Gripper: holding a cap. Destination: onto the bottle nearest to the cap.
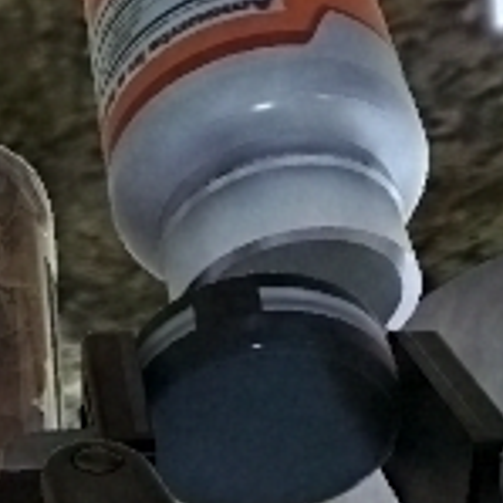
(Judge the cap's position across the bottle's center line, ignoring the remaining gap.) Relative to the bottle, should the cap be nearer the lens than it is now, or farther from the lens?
Nearer
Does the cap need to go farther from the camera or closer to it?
Closer to the camera, by 4 mm.
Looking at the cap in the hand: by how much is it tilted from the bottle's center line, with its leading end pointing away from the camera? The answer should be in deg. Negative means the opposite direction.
10
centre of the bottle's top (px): [296, 309]
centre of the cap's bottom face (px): [253, 368]
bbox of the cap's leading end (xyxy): [123, 270, 385, 451]
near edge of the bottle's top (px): [281, 231]
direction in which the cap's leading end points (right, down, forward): [0.00, -0.70, 0.71]
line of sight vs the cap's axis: 47 degrees
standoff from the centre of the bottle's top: 6 mm
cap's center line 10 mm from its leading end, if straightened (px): [265, 424]
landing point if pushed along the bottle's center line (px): [247, 336]
